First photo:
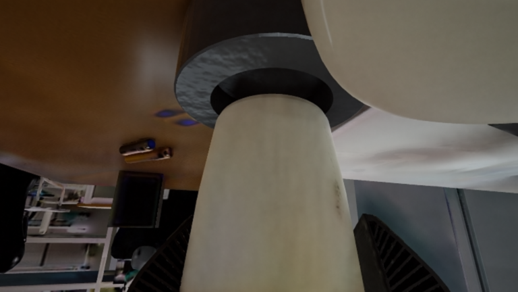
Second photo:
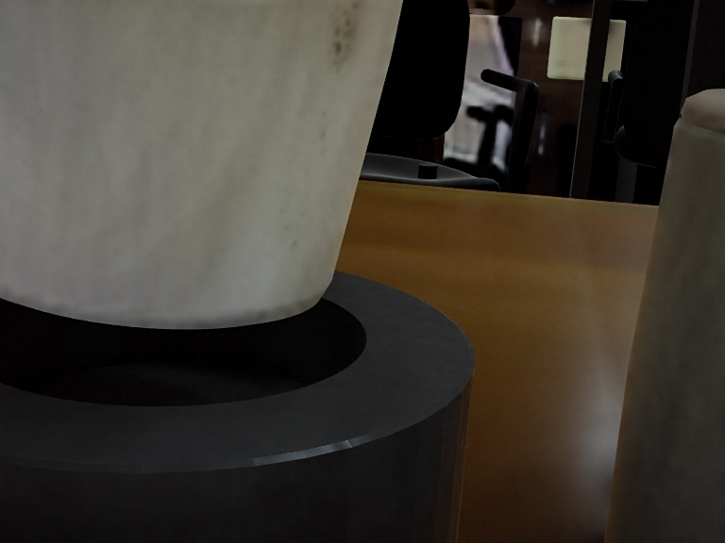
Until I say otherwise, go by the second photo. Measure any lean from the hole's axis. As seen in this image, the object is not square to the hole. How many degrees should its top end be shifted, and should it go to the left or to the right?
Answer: 5 degrees, to the left
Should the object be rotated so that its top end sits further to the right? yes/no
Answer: no
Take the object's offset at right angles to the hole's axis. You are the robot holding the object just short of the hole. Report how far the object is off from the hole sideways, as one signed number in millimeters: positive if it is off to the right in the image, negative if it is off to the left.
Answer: -4.6 mm
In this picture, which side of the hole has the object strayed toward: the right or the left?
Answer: It has strayed toward the left.
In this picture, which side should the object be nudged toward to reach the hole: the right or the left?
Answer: It should be nudged toward the right.
